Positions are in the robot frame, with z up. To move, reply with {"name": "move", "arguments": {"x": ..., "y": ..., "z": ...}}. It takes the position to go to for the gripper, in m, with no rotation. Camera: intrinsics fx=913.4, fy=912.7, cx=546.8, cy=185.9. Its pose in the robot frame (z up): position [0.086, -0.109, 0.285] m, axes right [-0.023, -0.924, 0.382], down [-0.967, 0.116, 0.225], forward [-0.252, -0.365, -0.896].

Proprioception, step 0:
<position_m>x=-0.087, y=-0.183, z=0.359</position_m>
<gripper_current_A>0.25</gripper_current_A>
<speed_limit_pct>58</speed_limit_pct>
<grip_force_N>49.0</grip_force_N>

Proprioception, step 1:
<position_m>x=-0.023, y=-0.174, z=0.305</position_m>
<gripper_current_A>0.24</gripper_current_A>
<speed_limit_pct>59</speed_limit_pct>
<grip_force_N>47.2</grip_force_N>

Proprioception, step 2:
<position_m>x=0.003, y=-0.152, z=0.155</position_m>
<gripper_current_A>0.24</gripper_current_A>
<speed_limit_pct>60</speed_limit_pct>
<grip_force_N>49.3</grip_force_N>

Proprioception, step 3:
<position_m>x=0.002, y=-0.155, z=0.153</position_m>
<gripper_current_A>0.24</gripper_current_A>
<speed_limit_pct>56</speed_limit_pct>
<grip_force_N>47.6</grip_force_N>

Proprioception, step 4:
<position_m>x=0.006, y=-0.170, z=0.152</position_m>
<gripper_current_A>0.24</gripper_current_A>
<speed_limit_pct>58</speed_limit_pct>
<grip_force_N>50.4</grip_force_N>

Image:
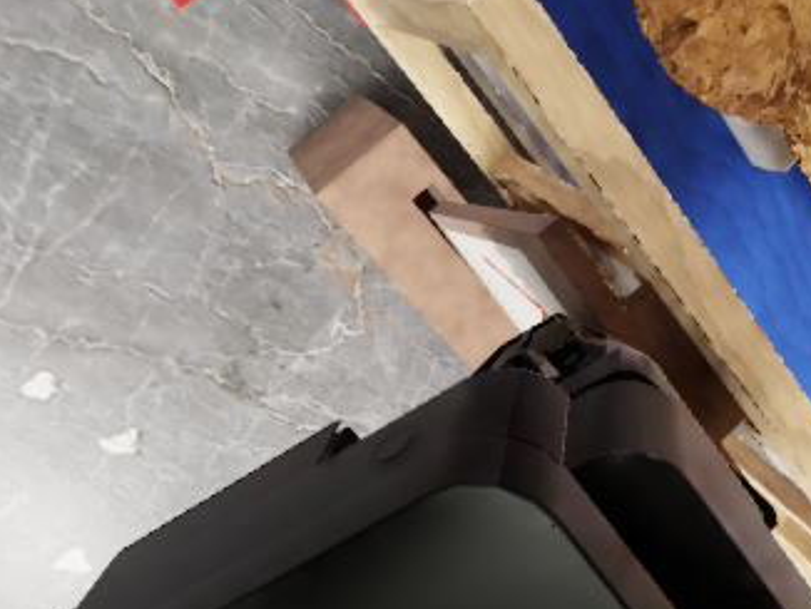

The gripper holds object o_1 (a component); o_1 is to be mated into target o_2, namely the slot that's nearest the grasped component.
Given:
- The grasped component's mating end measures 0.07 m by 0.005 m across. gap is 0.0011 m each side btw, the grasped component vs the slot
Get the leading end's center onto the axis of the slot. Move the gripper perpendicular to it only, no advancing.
{"name": "move", "arguments": {"x": 0.006, "y": -0.173, "z": 0.152}}
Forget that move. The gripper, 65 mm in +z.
{"name": "move", "arguments": {"x": 0.006, "y": -0.170, "z": 0.217}}
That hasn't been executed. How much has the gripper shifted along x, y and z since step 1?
x=0.029, y=0.004, z=-0.153
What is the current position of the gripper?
x=0.006, y=-0.170, z=0.152
